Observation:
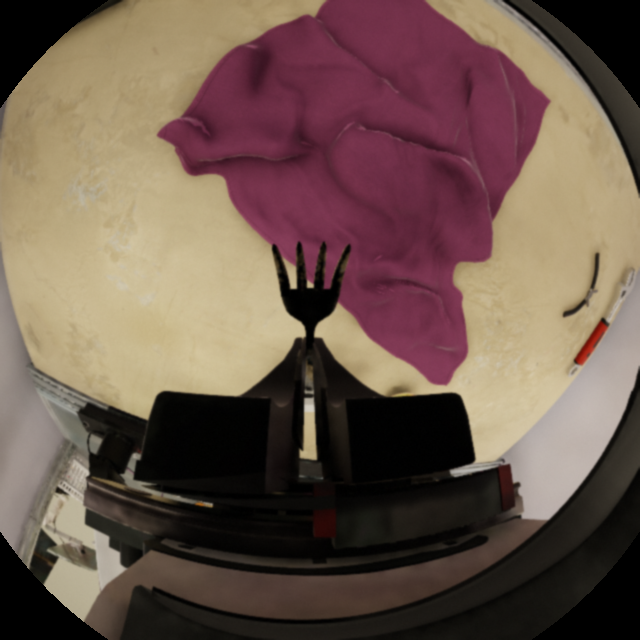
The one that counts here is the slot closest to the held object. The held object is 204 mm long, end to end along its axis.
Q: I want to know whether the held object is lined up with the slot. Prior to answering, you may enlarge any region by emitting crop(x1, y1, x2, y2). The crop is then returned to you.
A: crop(250, 330, 350, 430)
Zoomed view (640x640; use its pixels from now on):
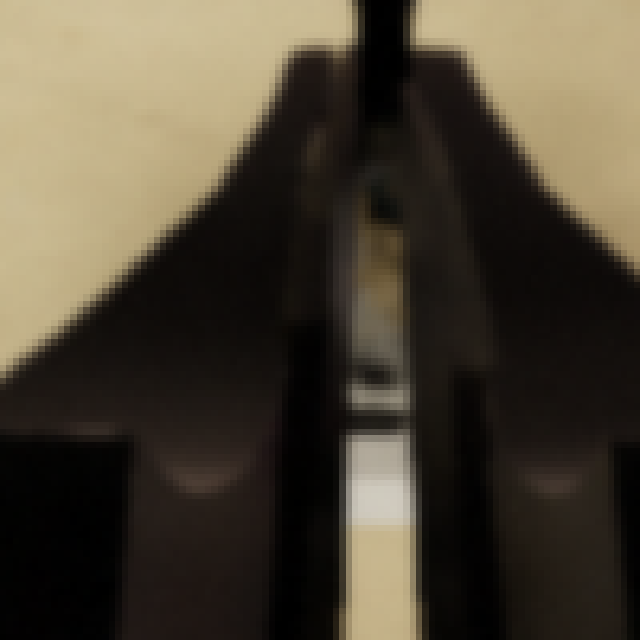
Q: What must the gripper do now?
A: Swing the held object's tail end 3 deg up in the image, pivoting on its leading end. Move the held object 2 mm left and 5 mm down in the image. Then guide it straight in.
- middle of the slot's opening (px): (369, 420)
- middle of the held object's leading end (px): (381, 389)
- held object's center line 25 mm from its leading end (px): (381, 353)
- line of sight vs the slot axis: 14 deg
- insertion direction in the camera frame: [-0.05, 0.51, 0.86]
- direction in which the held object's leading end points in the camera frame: [-0.04, 0.46, 0.89]
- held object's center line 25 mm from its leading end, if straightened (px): (382, 343)
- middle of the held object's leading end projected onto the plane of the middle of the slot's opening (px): (381, 390)
